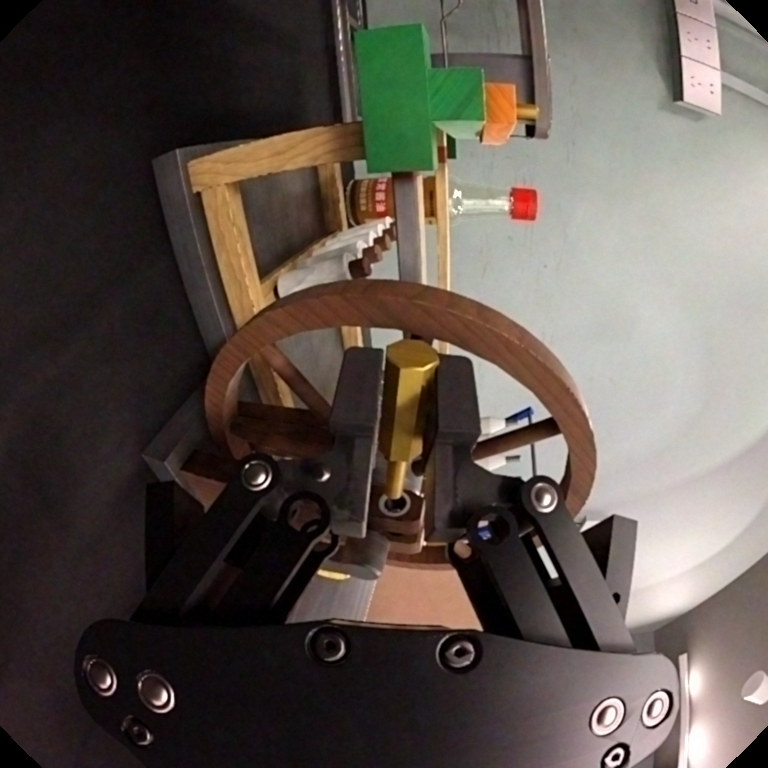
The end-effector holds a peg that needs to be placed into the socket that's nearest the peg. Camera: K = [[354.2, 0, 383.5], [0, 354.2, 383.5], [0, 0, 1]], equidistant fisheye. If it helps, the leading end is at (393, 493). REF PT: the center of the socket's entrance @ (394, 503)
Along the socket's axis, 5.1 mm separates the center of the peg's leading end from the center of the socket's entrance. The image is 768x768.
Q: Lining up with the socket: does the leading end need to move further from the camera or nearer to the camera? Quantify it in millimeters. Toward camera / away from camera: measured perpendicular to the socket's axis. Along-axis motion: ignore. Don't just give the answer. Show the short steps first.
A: Leading end at (393, 493), socket at (394, 503)
Gap along the axis ≈ 5.1 mm
Pushed straight in, it lands at (394, 503)
Its miss has a component of 0.0 px nearer to the camera
Scale that way ≈ 2.84 px/mm
Offset = 0.0 / 2.84 = 0.0 mm
=> 0.0 mm
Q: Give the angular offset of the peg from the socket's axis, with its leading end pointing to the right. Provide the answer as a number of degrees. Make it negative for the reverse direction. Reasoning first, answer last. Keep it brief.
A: Leading end at (393, 493)
30 mm back along its center line: (404, 414)
If it were straight, that would be at (380, 412)
The difference has a component of 22.9 px to the right
At about 4.63 px/mm, that's 22.9 / 4.63 = 4.9 mm
Its tail end leans asin(4.9 / 30) = 9° that way, so its leading end points to the left
=> -9
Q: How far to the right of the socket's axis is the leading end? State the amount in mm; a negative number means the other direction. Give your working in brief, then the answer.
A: Leading end at (393, 493), socket at (394, 503)
Gap along the axis ≈ 5.1 mm
Pushed straight in, it lands at (394, 503)
Its miss has a component of 0.1 px to the left
Scale that way ≈ 3.49 px/mm
Offset = 0.1 / 3.49 = 0.0 mm
=> 0.0
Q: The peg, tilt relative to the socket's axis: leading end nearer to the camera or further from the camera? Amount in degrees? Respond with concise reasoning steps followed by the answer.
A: If it were straight, the peg would be seen about 36° from end-on
It's seen about 34° from end-on
Its tail end leans 36 - 34 = 2° nearer to the camera, so its leading end points further from the camera
=> Further, 2 degrees
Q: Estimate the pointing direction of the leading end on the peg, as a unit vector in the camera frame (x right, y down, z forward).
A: [-0.06, 0.78, 0.62]
